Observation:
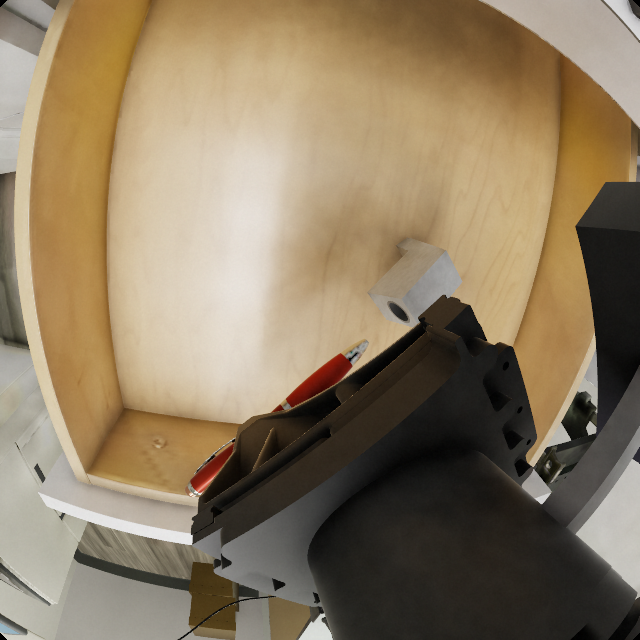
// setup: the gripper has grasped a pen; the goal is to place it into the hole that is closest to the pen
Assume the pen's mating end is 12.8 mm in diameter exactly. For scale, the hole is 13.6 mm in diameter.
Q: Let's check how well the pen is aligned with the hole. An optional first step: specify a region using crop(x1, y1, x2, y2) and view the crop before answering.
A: crop(300, 260, 460, 420)
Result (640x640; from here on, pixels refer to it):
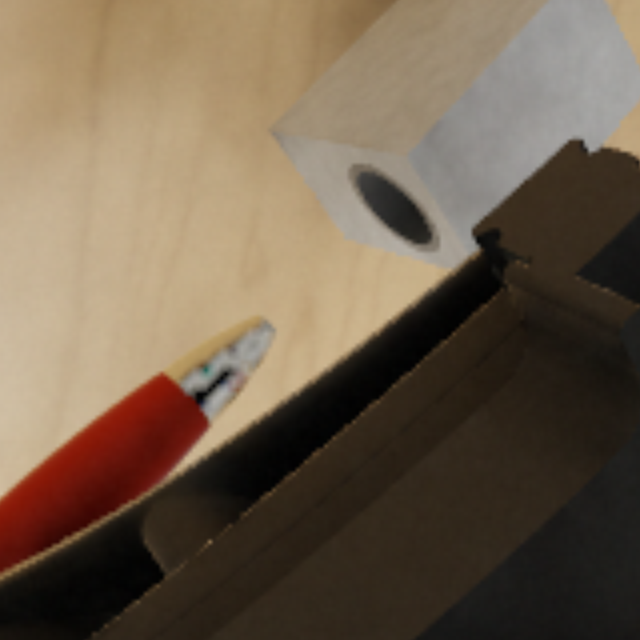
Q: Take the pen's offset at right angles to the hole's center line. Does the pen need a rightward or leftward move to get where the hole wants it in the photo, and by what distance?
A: Rightward, 2 mm
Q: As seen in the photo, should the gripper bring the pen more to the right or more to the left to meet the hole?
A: It should bring it more to the right.
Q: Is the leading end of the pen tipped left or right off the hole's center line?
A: right
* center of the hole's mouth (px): (394,208)
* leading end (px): (268,324)
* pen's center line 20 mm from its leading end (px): (158,422)
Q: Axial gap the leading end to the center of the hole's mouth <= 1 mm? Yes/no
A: no
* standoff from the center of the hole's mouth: 23 mm
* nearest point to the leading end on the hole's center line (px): (281,328)
